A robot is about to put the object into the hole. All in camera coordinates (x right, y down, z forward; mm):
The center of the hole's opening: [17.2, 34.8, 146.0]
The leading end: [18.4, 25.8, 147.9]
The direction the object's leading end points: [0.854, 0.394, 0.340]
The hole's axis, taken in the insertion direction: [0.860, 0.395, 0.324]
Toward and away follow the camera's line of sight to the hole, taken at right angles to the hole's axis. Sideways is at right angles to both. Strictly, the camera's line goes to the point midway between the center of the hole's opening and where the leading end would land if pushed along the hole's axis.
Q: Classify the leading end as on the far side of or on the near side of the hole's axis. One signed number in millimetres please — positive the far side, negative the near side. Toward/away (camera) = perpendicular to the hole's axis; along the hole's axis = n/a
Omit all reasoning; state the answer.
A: +1
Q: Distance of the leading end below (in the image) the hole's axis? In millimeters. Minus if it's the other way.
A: -9
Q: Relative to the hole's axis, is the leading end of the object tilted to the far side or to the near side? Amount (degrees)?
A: Far side, 1 degree
